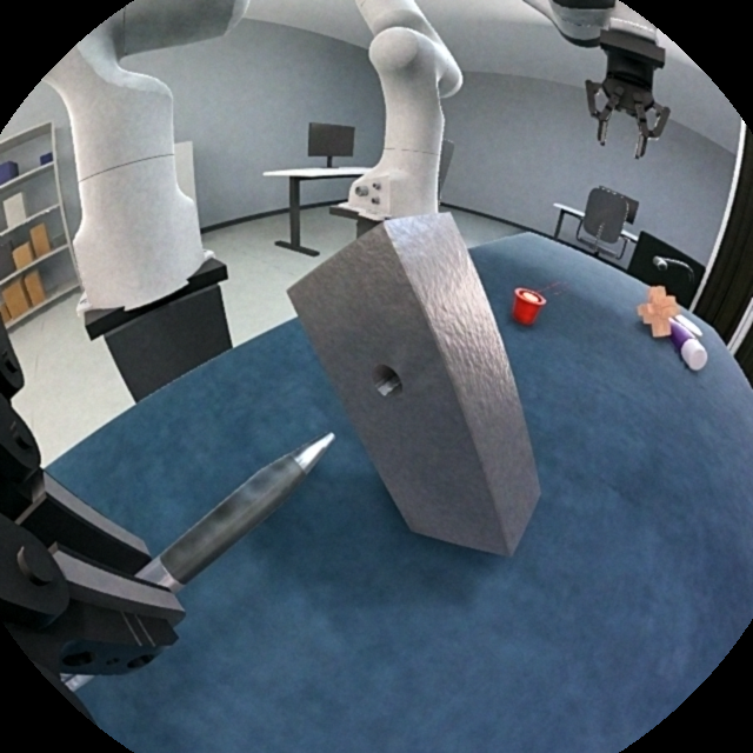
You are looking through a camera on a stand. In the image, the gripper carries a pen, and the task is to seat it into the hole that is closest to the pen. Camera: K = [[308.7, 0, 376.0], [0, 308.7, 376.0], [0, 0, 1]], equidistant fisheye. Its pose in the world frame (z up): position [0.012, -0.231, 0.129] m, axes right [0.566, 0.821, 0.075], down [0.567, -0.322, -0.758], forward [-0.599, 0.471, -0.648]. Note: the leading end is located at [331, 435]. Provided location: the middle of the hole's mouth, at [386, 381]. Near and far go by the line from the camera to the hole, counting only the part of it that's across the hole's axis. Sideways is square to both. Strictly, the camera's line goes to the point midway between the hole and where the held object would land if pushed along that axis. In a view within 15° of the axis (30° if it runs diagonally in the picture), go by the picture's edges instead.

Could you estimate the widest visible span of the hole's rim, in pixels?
39 px

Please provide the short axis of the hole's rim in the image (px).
25 px

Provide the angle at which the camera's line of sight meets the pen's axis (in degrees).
71°

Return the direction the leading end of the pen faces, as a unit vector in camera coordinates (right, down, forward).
[0.65, -0.54, 0.54]

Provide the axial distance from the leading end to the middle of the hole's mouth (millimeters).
18.8 mm

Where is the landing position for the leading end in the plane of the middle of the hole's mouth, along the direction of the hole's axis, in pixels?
[376, 398]

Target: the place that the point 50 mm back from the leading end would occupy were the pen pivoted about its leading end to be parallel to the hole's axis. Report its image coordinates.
[175, 556]

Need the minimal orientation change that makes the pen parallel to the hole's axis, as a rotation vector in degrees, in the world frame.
[-6, -2, 1]

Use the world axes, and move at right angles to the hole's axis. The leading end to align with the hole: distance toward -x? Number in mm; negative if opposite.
-2.7

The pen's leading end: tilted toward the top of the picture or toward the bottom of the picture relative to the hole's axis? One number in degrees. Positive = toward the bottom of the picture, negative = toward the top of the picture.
-2

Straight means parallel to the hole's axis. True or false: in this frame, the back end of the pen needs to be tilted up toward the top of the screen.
True

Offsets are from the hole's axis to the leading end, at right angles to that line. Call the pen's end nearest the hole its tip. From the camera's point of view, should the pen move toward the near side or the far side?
Toward the near side.

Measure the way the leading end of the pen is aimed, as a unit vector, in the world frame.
[-0.26, 0.96, 0.11]

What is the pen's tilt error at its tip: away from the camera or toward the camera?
The tip is off by 6° toward the camera.
